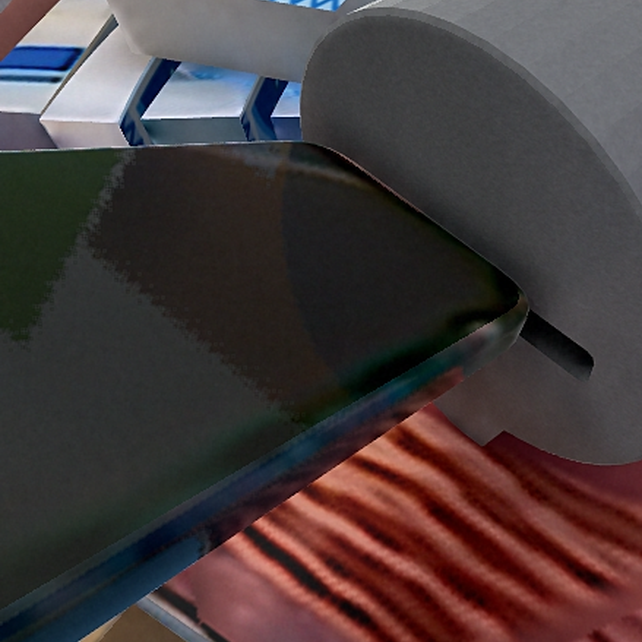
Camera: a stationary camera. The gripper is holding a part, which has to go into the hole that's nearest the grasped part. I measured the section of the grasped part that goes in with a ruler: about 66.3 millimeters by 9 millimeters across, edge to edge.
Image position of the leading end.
(420, 228)
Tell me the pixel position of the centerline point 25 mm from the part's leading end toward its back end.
(323, 254)
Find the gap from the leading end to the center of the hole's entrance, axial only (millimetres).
1.6
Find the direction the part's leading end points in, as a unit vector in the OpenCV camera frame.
[0.60, -0.28, 0.74]
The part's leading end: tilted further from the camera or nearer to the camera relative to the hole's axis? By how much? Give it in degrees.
21° further
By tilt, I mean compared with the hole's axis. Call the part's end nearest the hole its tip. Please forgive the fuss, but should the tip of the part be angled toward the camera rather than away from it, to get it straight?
Yes
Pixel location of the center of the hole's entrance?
(460, 274)
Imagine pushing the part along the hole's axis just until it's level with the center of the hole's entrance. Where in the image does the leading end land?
(425, 224)
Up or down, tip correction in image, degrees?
Up 13°
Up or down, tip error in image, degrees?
Down 13°
